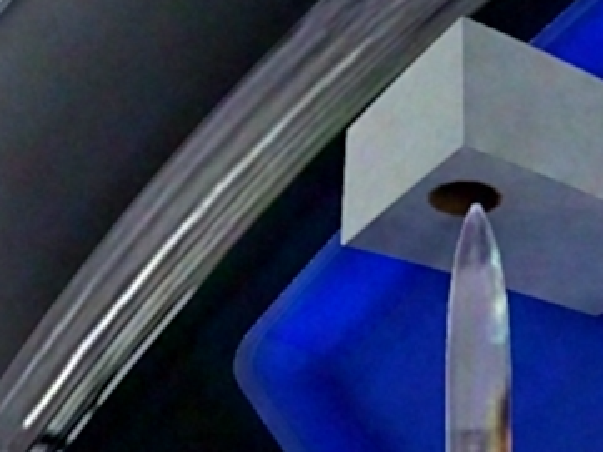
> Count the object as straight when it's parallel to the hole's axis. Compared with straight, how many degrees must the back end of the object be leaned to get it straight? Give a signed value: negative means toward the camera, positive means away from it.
+5°
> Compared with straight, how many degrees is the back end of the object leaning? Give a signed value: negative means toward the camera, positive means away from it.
-5°
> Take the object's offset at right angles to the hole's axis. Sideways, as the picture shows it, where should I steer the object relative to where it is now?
Further left
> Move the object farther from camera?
Yes
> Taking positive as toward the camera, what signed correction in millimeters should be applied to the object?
-1.8 mm
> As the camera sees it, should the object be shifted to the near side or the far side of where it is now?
the far side
